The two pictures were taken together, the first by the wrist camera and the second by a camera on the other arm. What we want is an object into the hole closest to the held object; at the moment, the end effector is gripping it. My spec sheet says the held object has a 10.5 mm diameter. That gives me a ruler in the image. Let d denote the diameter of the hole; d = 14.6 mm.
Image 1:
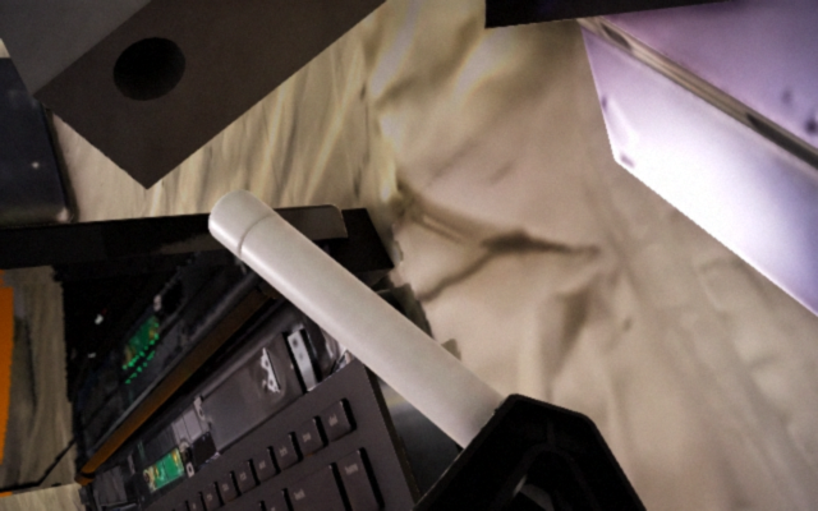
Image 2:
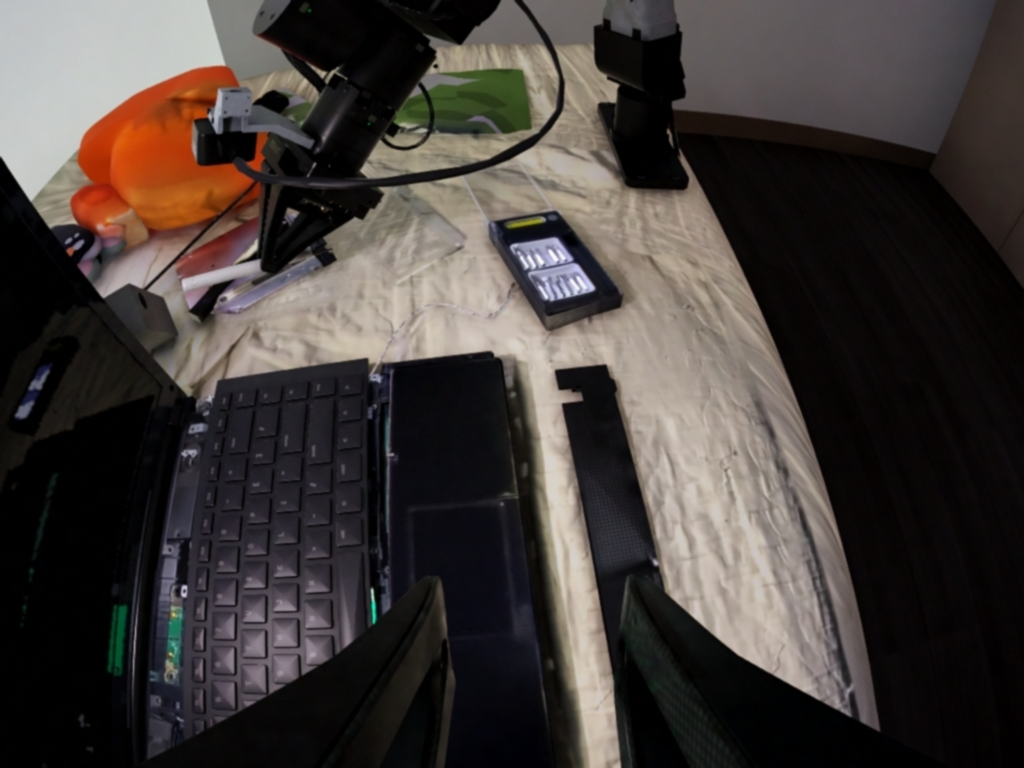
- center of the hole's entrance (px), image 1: [149, 69]
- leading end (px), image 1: [226, 209]
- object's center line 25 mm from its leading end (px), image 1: [321, 288]
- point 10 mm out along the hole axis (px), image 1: [168, 99]
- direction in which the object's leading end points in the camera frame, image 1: [-0.73, -0.56, 0.39]
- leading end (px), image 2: [182, 286]
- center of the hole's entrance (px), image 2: [142, 300]
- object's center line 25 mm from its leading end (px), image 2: [212, 277]
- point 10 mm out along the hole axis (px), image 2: [153, 294]
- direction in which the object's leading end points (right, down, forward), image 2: [-0.79, 0.29, -0.54]
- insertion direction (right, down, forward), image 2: [-0.84, 0.44, -0.30]
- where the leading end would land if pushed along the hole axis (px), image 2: [144, 307]
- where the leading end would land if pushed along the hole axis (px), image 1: [155, 97]
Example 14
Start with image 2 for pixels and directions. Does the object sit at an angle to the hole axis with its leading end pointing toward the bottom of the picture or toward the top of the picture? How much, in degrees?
12° up
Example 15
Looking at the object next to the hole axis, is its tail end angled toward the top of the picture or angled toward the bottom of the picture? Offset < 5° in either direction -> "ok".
down
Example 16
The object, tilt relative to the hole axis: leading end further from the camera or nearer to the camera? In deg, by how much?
11° nearer
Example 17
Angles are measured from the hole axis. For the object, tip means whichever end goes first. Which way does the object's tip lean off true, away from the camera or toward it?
Toward
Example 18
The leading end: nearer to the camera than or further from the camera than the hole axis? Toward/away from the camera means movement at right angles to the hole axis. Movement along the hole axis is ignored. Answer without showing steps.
nearer
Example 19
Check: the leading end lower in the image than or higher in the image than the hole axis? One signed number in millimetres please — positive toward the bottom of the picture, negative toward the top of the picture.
5.2
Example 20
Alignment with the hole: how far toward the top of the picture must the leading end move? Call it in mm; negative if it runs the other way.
5.2
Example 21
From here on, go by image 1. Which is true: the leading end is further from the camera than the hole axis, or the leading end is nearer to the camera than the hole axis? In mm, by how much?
6.7 mm further
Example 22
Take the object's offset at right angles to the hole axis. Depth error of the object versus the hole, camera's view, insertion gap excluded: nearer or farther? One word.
farther
